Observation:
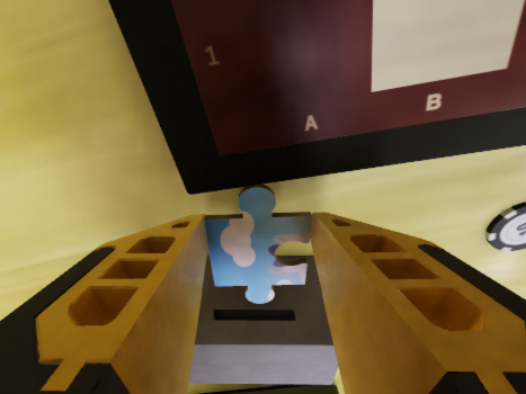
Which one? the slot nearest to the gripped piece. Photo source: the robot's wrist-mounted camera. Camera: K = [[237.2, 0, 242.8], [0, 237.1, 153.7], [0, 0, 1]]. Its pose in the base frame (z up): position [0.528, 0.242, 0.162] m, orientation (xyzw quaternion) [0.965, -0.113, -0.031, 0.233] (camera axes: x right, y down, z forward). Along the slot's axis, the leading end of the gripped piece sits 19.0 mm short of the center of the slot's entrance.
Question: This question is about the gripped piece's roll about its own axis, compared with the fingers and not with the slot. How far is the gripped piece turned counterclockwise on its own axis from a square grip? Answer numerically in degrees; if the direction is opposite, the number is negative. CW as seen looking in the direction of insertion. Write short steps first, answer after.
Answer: Across its leading end, its midline runs from (251, 301) to (268, 300)
Square in the fingers, that would run from (251, 301) to (268, 301)
So it's rolled about 1° counterclockwise
Answer: 1

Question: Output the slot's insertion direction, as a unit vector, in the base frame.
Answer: [-0.22, -0.98, 0.00]

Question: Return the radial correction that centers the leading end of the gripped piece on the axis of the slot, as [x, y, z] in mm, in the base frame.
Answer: [-2.8, 0.6, -3.9]

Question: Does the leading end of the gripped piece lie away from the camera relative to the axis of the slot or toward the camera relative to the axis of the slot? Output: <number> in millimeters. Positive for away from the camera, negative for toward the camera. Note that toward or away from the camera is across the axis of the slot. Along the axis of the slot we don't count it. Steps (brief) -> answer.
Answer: Leading end at (260, 301), slot at (253, 314)
Gap along the axis ≈ 19.0 mm
Pushed straight in, it lands at (259, 322)
Its miss has a component of 7.4 px toward the camera
Scale that way ≈ 1.98 px/mm
Offset = 7.4 / 1.98 = 3.7 mm
Answer: -3.7

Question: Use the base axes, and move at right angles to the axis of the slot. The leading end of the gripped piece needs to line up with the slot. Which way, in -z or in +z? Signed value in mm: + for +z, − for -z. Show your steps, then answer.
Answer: Move right ≈ -3.1 mm, along [0.97, -0.22, 0.06]
Move away from the camera ≈ 3.7 mm, along [0.06, -0.01, -1.00]
z: -3.1 × 0.06 + 3.7 × -1.0 = -3.9 mm
Answer: -3.9

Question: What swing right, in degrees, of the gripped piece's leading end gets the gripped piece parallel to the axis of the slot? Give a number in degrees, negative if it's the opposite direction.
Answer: -2
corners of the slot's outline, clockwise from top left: (213, 309), (294, 309), (295, 320), (212, 320)
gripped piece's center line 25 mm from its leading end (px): (259, 267)
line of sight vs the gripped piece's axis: 31°
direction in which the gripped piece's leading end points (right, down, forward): [0.05, 0.88, 0.46]
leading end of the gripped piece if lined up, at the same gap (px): (254, 293)
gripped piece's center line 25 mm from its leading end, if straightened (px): (261, 267)
